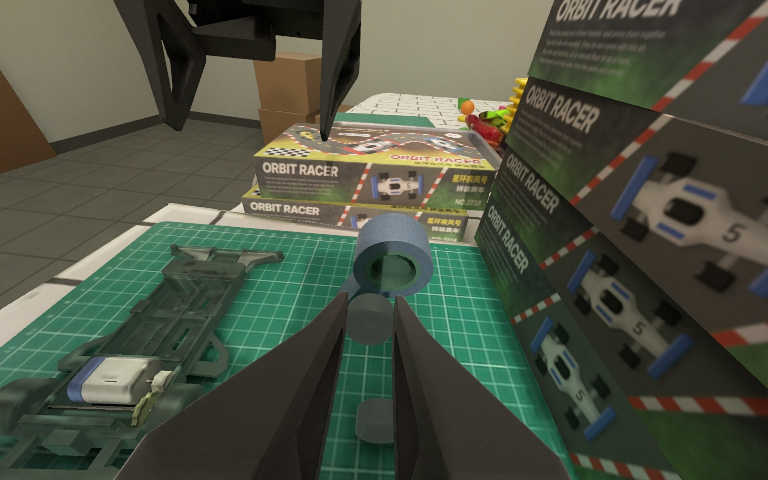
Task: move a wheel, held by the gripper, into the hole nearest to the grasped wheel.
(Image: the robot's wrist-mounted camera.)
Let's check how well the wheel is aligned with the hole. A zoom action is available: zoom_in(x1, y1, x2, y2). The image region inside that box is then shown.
zoom_in(310, 210, 470, 370)
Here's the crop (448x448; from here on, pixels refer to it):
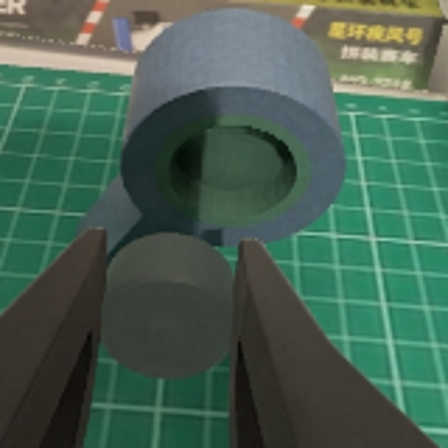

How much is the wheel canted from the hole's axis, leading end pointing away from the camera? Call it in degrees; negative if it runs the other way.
11

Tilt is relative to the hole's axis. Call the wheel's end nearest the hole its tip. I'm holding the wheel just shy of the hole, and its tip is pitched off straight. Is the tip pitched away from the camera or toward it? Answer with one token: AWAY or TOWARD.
AWAY

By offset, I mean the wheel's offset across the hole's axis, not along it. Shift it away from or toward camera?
Toward

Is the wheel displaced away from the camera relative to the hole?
Yes

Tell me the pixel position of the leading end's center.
(170, 282)

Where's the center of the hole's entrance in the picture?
(232, 173)

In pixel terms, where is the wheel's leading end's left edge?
(105, 280)

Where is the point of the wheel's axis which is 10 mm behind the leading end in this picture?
(167, 327)

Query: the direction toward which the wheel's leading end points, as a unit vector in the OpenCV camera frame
[0.01, -0.44, 0.90]

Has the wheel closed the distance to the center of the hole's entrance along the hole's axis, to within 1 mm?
No

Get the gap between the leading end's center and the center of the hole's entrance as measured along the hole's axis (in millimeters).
23.5 mm

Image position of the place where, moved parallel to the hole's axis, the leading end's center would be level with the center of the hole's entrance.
(177, 180)

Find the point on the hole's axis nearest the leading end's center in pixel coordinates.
(234, 276)
